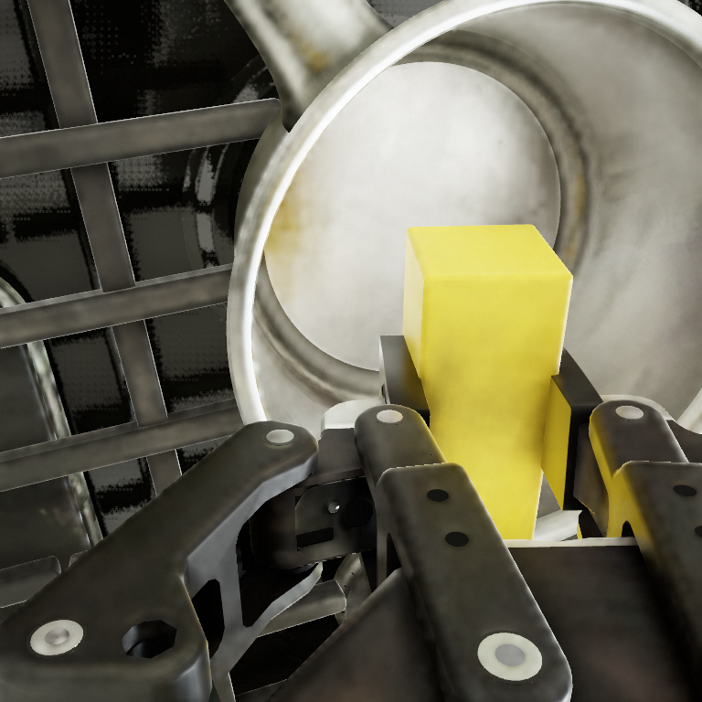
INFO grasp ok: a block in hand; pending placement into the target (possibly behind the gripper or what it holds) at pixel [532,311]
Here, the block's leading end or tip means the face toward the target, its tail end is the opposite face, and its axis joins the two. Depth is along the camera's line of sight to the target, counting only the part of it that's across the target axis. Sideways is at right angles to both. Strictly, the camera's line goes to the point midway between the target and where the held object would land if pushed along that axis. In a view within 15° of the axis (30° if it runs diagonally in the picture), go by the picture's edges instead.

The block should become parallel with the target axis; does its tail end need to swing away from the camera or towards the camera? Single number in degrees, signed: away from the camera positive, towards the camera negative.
8
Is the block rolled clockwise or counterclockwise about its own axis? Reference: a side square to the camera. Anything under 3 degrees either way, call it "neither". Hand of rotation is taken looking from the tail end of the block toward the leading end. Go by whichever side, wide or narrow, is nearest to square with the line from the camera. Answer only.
clockwise
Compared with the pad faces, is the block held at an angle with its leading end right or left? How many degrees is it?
left, 2 degrees
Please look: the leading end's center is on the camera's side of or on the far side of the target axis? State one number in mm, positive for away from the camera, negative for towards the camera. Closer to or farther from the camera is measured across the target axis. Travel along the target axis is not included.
-12.0
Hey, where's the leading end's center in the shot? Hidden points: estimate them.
(457, 380)
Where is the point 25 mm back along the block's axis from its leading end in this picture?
(479, 443)
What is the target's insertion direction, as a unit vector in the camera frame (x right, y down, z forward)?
[-0.29, -0.43, 0.86]
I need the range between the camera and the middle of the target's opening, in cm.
20.0 cm
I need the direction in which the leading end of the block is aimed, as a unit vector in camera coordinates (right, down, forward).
[-0.06, -0.48, 0.87]
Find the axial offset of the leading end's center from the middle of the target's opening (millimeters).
13.1 mm
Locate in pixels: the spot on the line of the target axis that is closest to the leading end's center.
(559, 332)
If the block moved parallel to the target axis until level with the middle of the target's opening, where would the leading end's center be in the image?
(435, 356)
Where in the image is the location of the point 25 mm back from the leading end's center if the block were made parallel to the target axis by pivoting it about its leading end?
(507, 436)
